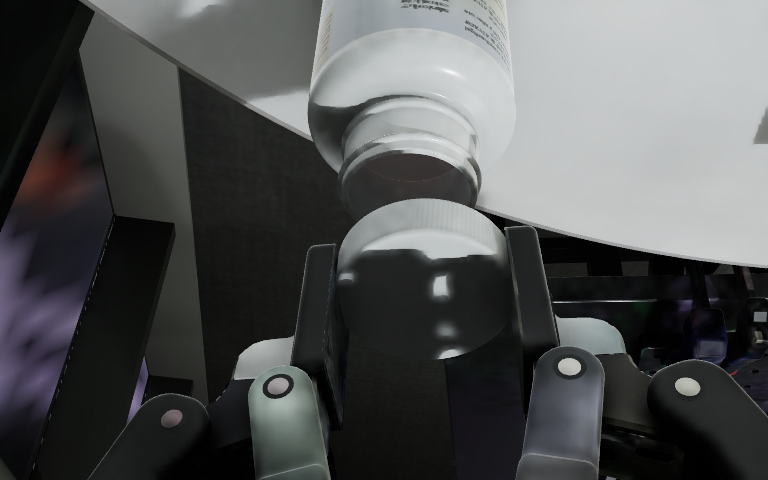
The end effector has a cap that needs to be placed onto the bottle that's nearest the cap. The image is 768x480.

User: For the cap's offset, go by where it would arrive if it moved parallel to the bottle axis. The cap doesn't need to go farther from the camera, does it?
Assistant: Yes, it does.

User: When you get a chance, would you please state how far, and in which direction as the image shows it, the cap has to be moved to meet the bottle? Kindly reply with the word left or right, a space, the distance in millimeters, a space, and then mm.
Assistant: left 4.0 mm

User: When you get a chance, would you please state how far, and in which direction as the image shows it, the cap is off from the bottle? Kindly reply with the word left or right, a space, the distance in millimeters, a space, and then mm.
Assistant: right 4.0 mm

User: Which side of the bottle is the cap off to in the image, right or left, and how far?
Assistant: Right, 4.0 mm

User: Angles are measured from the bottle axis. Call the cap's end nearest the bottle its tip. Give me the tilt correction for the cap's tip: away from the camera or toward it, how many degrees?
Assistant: Toward the camera, 12°
